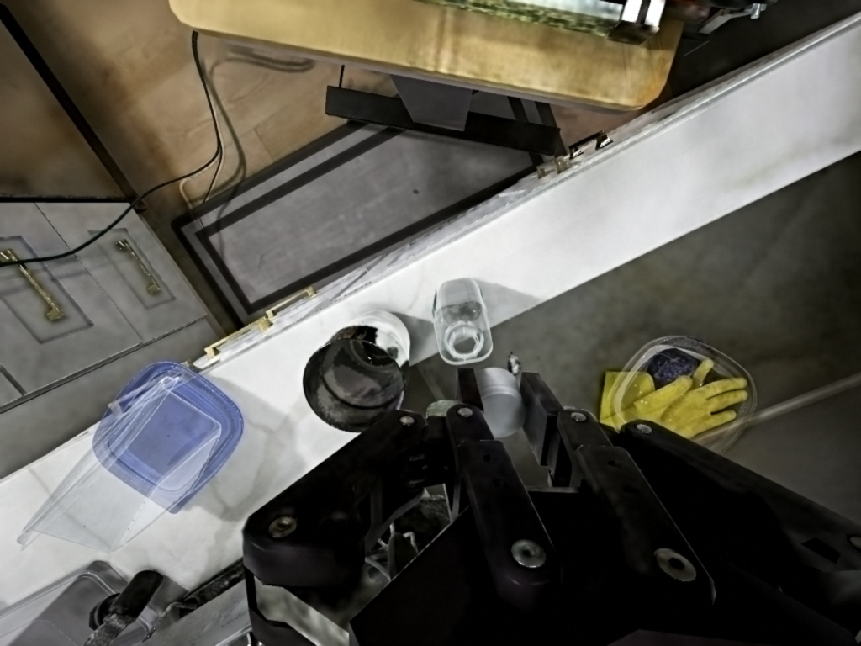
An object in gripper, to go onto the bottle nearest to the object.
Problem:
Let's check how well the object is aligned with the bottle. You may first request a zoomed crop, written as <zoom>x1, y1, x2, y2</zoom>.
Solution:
<zoom>450, 320, 580, 450</zoom>
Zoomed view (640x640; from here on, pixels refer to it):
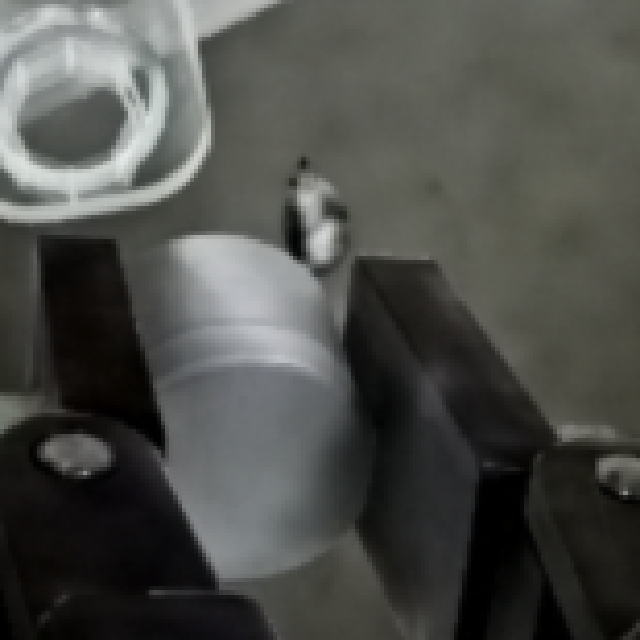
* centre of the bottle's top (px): (72, 138)
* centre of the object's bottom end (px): (206, 339)
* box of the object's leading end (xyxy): [78, 232, 333, 441]
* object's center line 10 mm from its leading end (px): (222, 409)
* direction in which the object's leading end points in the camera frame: [0.00, -0.44, 0.90]
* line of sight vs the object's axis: 37°
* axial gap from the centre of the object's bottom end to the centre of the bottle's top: 53 mm
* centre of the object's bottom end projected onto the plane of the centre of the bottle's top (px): (159, 134)
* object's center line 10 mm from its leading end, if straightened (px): (218, 392)

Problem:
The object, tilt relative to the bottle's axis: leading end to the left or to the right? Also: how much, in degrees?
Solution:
1° left

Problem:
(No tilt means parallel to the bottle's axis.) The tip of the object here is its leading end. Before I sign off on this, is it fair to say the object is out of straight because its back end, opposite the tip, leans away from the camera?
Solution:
Yes
